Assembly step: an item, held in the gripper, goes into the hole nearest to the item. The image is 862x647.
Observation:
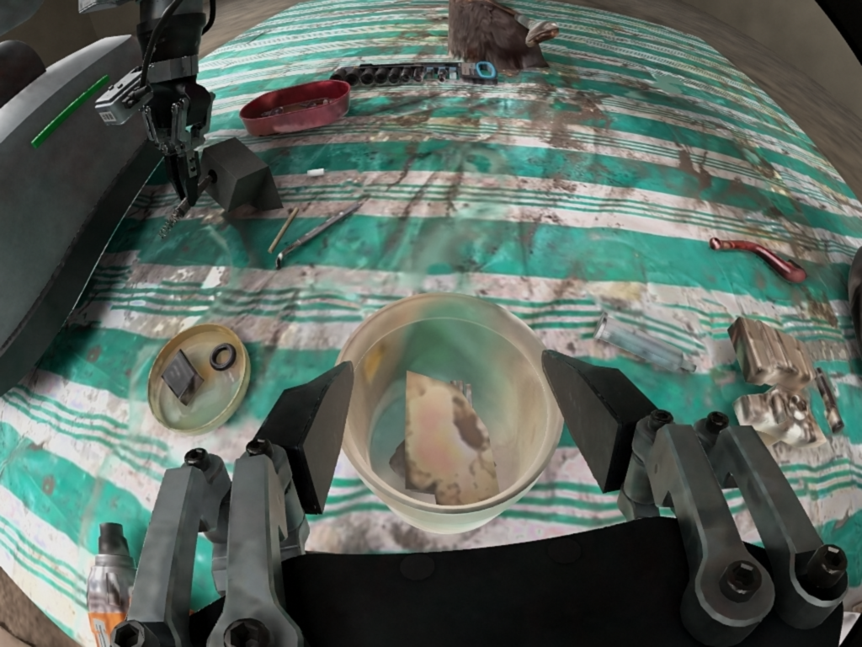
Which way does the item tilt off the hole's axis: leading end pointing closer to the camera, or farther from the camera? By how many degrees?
closer, 9°
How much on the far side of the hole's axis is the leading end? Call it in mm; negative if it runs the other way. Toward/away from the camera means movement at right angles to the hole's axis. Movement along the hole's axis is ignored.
+0.4
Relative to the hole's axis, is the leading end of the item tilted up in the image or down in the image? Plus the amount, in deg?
up, 22°
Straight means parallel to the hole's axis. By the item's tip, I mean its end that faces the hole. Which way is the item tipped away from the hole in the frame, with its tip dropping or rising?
rising
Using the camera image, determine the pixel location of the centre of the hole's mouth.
(212, 176)
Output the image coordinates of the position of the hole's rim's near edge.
(216, 174)
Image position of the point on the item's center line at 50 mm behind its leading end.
(181, 209)
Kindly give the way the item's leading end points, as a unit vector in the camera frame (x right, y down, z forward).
[0.39, -0.82, 0.41]
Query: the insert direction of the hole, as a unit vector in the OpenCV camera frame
[0.38, -0.56, 0.73]
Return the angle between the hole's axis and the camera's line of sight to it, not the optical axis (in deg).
55°
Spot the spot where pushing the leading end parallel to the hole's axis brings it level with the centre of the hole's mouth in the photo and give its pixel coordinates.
(212, 176)
